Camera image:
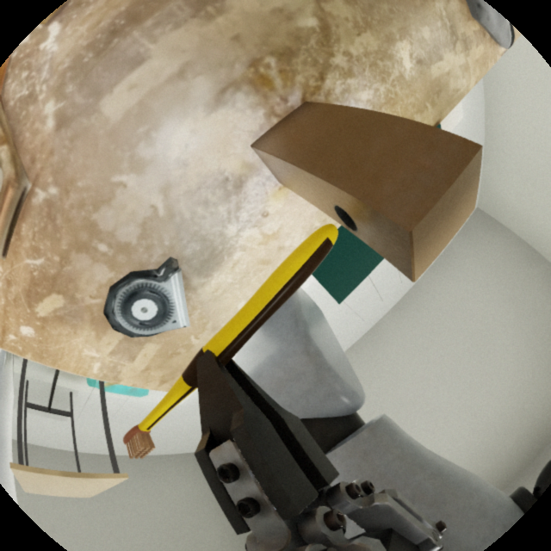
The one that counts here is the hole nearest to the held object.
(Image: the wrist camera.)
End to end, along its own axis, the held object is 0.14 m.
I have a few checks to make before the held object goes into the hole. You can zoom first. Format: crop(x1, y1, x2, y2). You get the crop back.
crop(240, 140, 380, 280)
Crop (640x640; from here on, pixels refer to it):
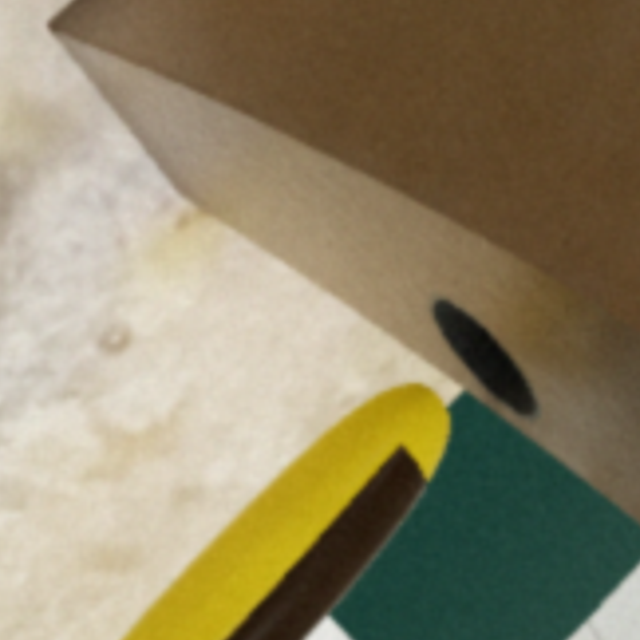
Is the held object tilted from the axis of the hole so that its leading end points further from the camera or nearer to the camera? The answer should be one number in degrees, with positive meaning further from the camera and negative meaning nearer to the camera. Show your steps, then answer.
If it were straight, the held object would be seen about 78° from end-on
It's seen about 71° from end-on
Its rear end leans 78 - 71 = 7° nearer to the camera, so its leading end points further from the camera
Final answer: 7
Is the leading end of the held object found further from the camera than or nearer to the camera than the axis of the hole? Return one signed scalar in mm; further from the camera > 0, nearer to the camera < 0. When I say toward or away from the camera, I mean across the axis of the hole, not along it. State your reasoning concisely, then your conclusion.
Leading end at [435, 399], hole at [484, 358]
Gap along the axis ≈ 5.4 mm
Pushed straight in, it lands at [482, 355]
Its miss has a component of 0.7 px nearer to the camera
Scale that way ≈ 3.23 px/mm
Offset = 0.7 / 3.23 = 0.2 mm
Final answer: -0.2
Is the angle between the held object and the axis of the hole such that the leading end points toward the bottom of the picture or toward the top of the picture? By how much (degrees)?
up, 4°
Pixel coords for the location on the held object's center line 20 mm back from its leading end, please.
[266, 582]
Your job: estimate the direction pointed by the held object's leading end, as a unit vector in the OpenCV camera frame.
[0.68, -0.73, 0.01]
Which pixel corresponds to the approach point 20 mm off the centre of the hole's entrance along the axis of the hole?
[305, 528]
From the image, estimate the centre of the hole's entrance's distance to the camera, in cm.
9.0 cm
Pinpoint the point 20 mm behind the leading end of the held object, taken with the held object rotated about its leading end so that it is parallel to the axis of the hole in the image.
[253, 571]
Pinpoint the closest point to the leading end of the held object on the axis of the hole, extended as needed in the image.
[437, 402]
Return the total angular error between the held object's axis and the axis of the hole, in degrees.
8°
